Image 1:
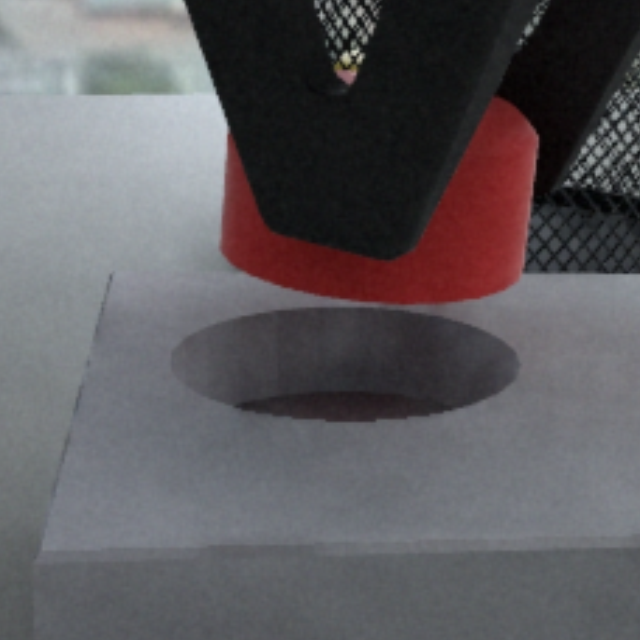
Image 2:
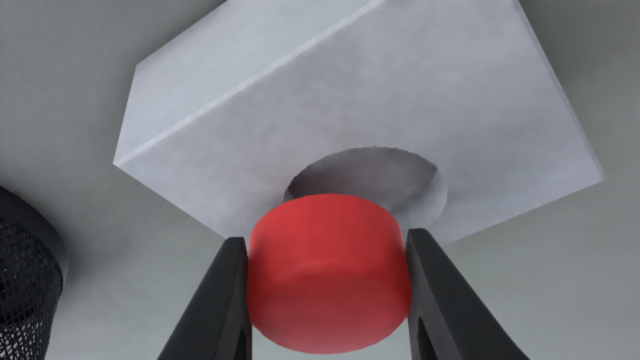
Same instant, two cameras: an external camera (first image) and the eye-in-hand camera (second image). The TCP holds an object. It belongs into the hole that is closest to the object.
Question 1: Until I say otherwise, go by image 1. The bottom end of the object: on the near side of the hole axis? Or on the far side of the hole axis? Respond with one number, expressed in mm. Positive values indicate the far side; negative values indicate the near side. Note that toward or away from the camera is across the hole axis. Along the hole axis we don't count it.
8.6
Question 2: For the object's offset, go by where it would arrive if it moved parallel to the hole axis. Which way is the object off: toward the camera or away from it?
Away from the camera, 8.6 mm.
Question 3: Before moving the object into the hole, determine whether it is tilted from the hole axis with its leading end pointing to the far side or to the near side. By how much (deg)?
far side, 1 degree
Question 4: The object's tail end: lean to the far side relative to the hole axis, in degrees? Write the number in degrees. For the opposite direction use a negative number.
-1
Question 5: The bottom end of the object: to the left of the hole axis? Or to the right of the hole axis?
right
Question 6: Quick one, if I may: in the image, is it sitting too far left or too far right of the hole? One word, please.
right
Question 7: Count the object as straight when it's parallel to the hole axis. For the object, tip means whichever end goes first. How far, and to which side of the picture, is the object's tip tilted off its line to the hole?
4° to the left
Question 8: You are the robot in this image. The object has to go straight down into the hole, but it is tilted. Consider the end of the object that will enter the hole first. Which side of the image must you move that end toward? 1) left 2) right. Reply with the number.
2
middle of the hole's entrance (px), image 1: (347, 358)
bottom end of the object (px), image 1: (372, 254)
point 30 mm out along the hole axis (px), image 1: (354, 53)
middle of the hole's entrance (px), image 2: (364, 204)
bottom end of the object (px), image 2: (325, 246)
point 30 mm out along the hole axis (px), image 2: (383, 342)
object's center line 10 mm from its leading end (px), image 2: (328, 289)
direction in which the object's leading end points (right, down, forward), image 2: [-0.04, -0.71, 0.71]
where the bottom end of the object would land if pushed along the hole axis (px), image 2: (323, 214)
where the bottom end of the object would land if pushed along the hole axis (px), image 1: (370, 331)
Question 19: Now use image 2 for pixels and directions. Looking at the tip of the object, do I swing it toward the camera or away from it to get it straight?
Toward
